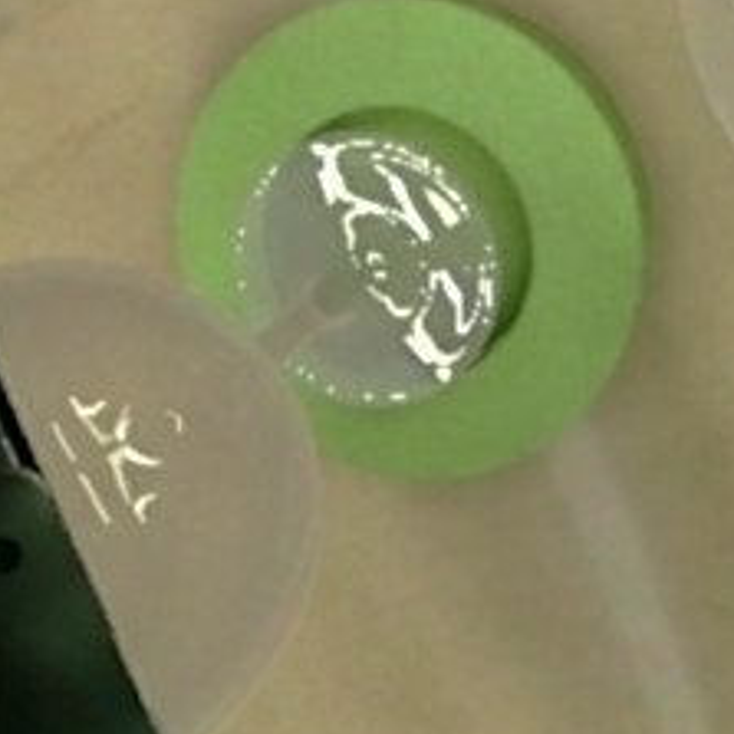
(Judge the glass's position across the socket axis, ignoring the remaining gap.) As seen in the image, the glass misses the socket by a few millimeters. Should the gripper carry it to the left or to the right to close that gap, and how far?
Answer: To the right, 5 mm

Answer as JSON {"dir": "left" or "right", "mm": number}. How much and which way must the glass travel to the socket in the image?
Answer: {"dir": "right", "mm": 5}

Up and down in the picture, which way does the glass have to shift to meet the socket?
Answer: Up
